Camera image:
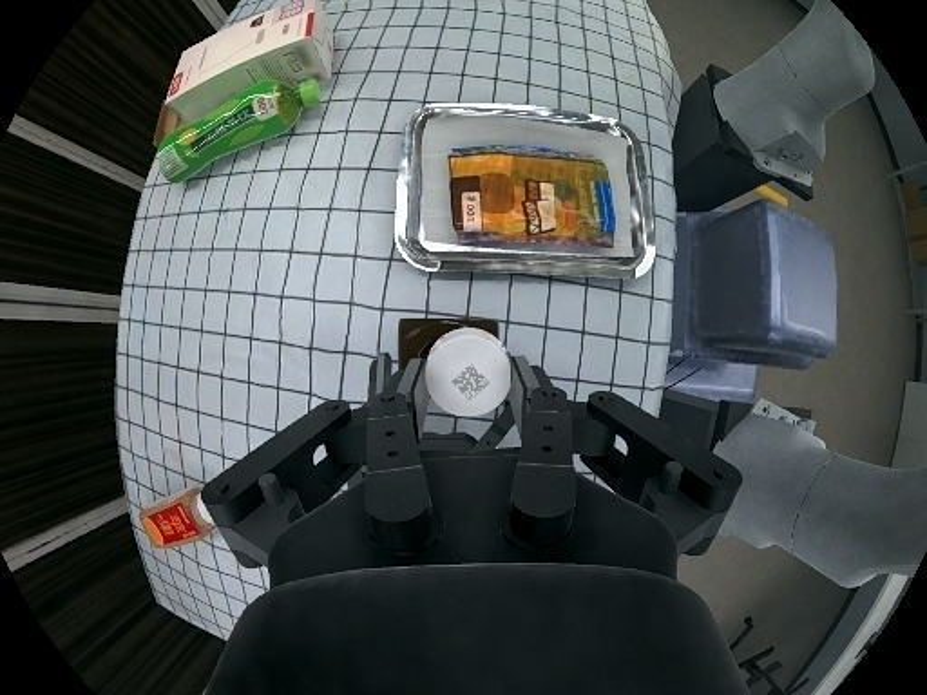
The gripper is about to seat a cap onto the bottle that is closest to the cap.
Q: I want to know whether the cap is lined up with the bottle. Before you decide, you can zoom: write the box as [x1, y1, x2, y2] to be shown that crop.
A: [370, 280, 560, 470]
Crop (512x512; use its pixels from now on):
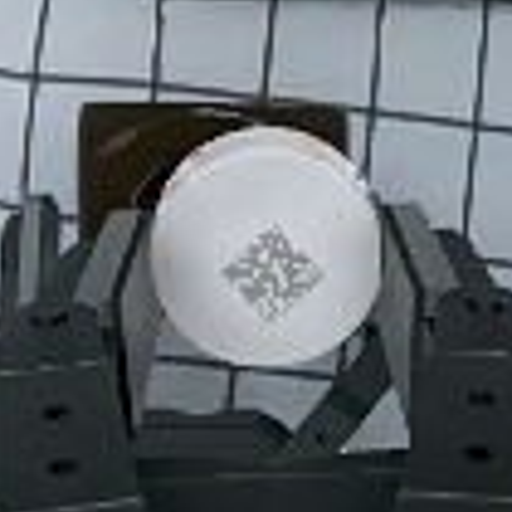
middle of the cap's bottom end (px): (266, 237)
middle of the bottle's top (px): (206, 235)
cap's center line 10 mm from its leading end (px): (266, 257)
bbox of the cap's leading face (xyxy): [154, 127, 379, 340]
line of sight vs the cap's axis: 18°
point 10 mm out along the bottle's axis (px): (204, 239)
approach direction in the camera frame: [-0.01, -0.02, 1.00]
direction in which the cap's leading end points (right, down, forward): [0.01, -0.26, 0.97]
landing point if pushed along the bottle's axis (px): (264, 233)

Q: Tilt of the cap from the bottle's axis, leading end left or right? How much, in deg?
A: right, 2°

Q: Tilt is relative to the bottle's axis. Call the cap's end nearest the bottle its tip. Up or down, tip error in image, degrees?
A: Up 13°

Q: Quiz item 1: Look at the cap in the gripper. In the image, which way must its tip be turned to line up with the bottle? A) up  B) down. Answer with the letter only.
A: B
